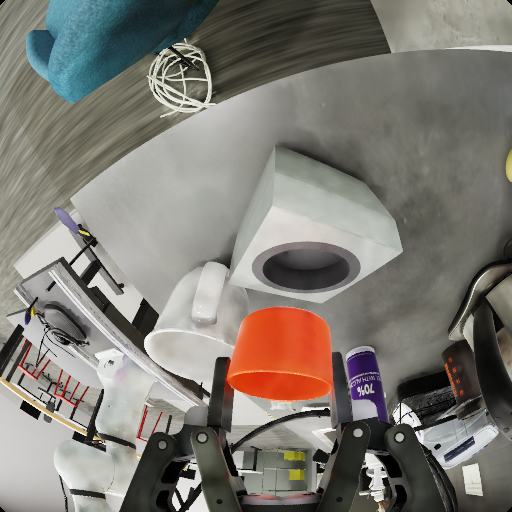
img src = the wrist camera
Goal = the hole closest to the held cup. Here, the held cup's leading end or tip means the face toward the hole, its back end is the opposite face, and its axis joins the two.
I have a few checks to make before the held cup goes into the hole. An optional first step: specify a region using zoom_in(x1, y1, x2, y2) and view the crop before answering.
zoom_in(170, 170, 440, 440)
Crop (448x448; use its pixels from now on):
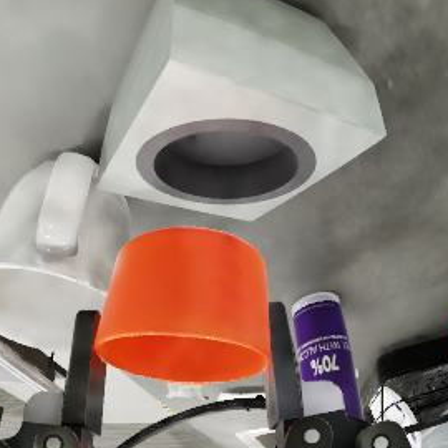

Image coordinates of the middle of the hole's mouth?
(225, 170)

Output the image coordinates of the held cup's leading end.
(191, 264)

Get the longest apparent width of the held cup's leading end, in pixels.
144

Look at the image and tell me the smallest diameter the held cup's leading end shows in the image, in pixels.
72

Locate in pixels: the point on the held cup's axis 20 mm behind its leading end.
(186, 318)

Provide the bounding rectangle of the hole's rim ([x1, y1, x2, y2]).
[153, 130, 298, 199]

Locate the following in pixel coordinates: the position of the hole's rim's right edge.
(297, 171)

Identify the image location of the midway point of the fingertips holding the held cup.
(181, 312)

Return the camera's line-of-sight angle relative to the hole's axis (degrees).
63

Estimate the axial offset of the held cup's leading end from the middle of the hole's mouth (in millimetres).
38

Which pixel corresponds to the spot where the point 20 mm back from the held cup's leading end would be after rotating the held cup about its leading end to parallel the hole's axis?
(187, 322)

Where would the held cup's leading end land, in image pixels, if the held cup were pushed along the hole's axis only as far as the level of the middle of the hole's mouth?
(196, 165)

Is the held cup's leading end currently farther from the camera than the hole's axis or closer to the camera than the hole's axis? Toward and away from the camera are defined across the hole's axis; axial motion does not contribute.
Closer

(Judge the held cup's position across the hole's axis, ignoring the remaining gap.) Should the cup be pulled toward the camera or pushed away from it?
pushed

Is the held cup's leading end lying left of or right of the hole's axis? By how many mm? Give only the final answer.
11 mm left

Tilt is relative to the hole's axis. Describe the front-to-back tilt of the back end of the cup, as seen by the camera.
Leaning toward the camera

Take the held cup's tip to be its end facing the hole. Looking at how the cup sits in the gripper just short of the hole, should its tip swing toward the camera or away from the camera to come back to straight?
Its tip should swing 16° toward the camera.

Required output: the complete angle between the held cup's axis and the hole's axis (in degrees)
16
